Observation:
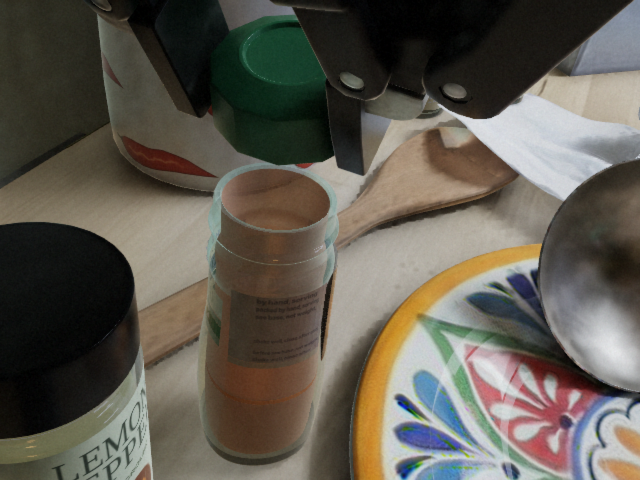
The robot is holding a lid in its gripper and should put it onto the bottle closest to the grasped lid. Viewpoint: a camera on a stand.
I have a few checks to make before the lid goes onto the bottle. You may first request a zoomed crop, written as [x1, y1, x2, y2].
[80, 0, 370, 290]
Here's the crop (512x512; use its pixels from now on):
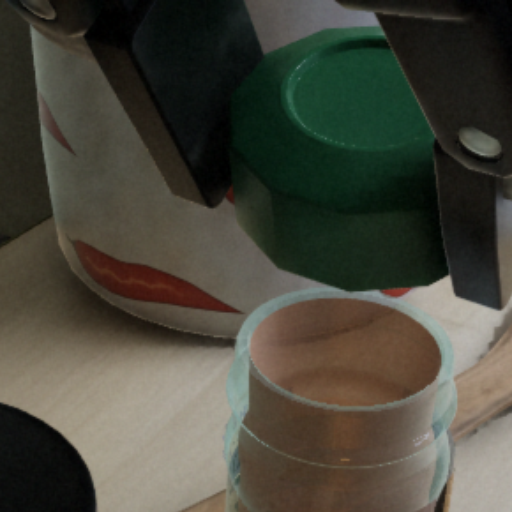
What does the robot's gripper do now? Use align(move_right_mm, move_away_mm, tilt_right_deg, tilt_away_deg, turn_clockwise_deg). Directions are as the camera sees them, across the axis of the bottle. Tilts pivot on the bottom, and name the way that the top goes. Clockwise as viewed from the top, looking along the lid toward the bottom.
align(-2.1, -1.9, 5, 15, 0)
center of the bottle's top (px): (346, 344)
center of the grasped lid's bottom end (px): (375, 190)
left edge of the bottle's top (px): (235, 334)
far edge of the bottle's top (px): (352, 286)
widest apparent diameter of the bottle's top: 221 px
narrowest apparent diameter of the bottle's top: 126 px
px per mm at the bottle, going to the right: 6.3
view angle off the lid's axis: 48°
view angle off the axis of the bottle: 55°
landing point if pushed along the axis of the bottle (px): (360, 339)
